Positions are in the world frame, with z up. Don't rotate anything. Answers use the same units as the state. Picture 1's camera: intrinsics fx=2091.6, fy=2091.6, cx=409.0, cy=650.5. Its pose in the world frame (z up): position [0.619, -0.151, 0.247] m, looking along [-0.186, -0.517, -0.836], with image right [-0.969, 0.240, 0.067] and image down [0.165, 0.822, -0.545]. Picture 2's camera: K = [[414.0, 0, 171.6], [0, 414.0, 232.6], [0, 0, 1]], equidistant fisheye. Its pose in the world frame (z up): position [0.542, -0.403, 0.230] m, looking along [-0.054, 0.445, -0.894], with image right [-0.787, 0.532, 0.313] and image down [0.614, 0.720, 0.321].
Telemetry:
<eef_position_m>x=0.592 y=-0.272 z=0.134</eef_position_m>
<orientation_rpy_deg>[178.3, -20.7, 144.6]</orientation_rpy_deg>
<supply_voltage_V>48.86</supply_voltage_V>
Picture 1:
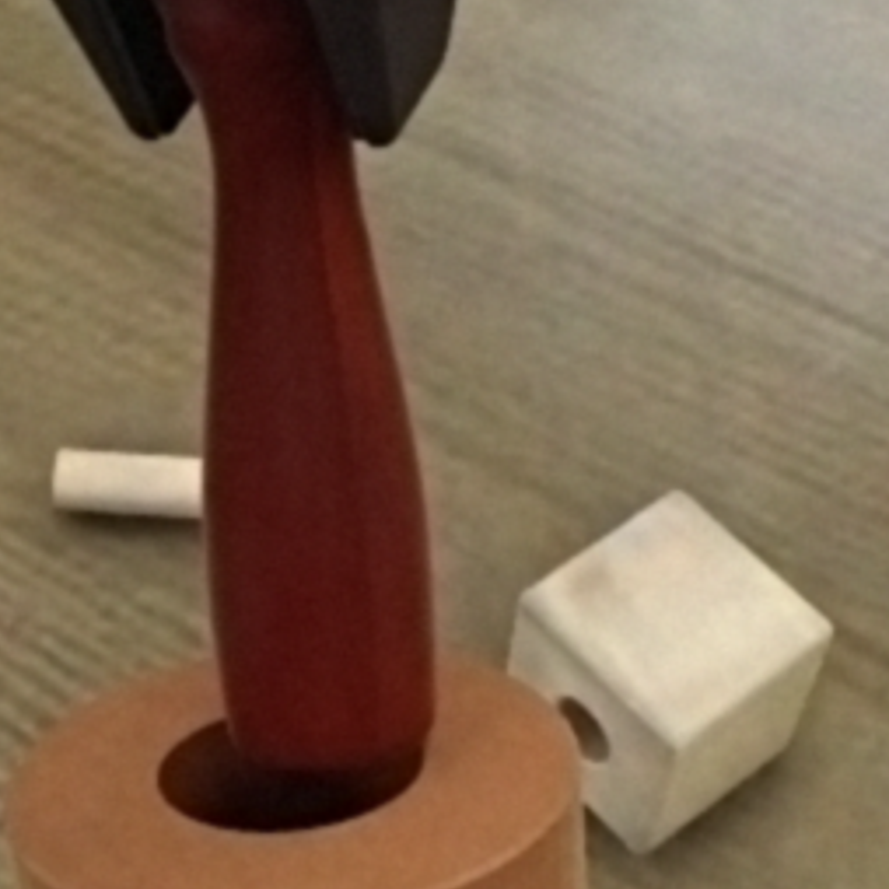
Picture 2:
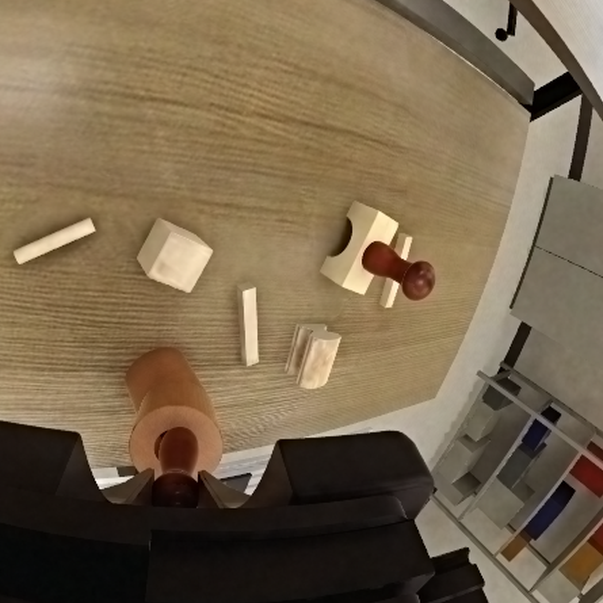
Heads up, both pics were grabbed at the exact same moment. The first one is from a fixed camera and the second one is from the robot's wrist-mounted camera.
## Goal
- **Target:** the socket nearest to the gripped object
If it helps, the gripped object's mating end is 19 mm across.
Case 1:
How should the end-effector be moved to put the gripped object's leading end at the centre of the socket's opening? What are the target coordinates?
x=0.596 y=-0.269 z=0.134
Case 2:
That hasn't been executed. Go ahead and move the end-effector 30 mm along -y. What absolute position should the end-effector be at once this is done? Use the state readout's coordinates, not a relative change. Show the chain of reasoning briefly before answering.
Now at x=0.592 y=-0.272 z=0.134
Move by x=0.000 y=-0.030 z=0.000
x: 0.592 + 0.000 = 0.592
y: -0.272 - 0.030 = -0.302
z: 0.134 + 0.000 = 0.134
Answer: x=0.592 y=-0.302 z=0.134
